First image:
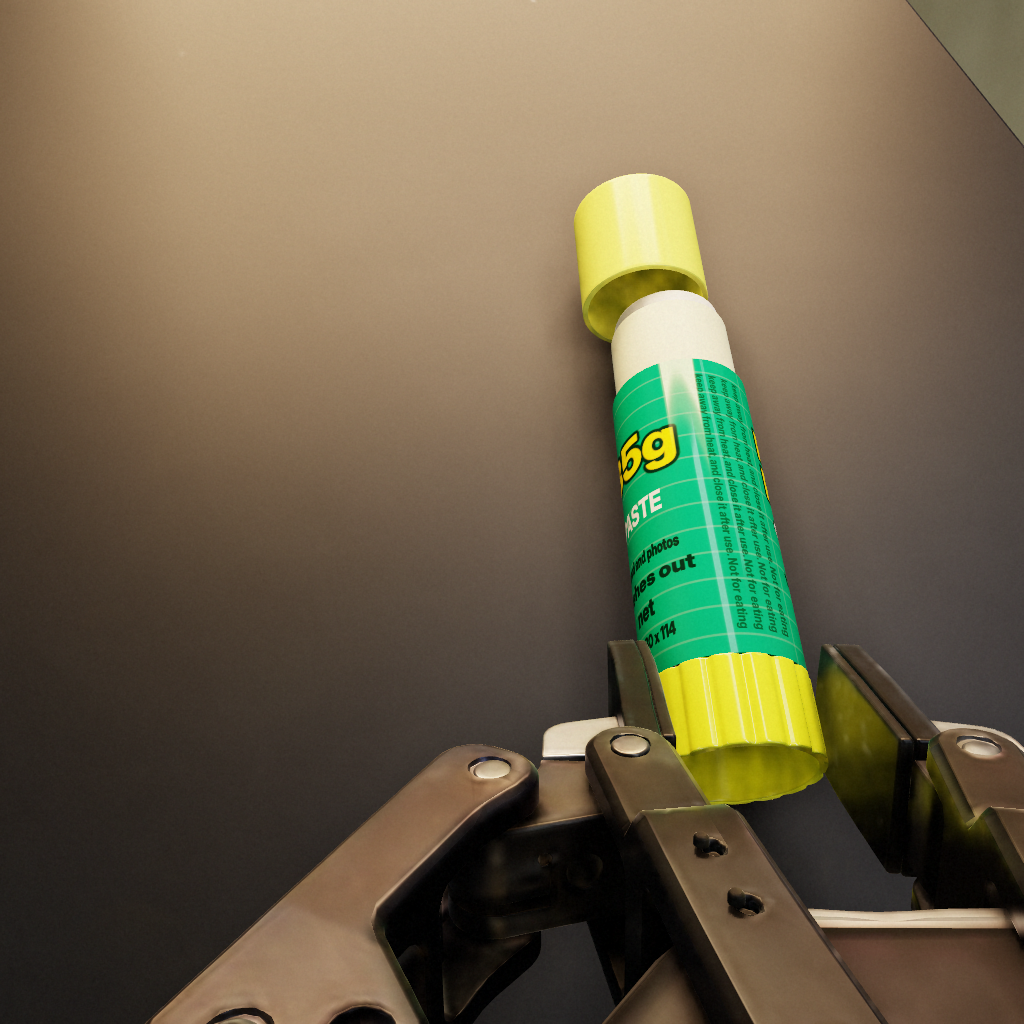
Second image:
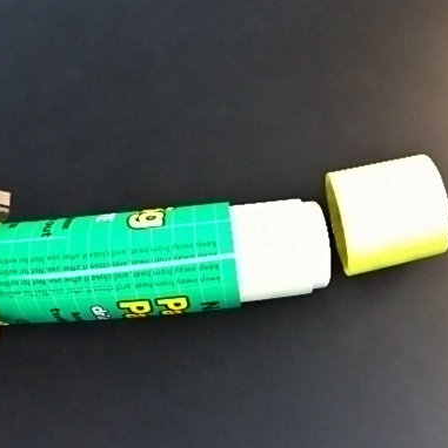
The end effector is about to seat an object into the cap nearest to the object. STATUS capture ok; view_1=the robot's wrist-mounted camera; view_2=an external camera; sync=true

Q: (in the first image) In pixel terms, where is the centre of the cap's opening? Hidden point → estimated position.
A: (645, 308)

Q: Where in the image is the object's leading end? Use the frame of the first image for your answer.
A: (666, 328)

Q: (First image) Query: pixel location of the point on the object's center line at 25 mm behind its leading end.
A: (678, 406)

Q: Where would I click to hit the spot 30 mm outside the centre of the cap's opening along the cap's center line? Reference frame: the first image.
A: (660, 412)

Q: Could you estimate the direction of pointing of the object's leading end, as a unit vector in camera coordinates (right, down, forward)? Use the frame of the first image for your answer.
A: [-0.02, -0.81, 0.58]

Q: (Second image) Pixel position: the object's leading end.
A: (320, 243)

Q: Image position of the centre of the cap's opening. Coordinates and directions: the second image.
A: (336, 224)

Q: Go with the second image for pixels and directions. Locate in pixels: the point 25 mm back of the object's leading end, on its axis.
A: (233, 254)

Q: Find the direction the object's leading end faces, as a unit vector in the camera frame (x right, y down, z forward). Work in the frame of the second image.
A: [0.99, -0.10, 0.12]

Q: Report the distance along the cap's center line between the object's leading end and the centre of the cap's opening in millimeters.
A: 6 mm

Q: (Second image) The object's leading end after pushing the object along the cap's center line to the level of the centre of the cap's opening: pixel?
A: (340, 239)

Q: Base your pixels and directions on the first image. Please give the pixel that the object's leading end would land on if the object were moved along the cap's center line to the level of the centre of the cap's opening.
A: (662, 309)

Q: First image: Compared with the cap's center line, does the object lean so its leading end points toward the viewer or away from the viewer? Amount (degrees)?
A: 9° away

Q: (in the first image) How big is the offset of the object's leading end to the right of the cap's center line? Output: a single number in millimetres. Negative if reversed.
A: 4

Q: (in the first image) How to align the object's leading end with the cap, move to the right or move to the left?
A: Left

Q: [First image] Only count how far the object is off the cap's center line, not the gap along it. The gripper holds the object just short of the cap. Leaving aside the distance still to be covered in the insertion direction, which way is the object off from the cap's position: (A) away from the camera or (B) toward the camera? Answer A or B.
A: A

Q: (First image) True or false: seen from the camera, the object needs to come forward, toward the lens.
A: True

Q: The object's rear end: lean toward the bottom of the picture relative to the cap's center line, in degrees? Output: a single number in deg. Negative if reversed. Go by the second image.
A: -4

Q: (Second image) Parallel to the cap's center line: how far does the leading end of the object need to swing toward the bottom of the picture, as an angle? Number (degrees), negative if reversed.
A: -4
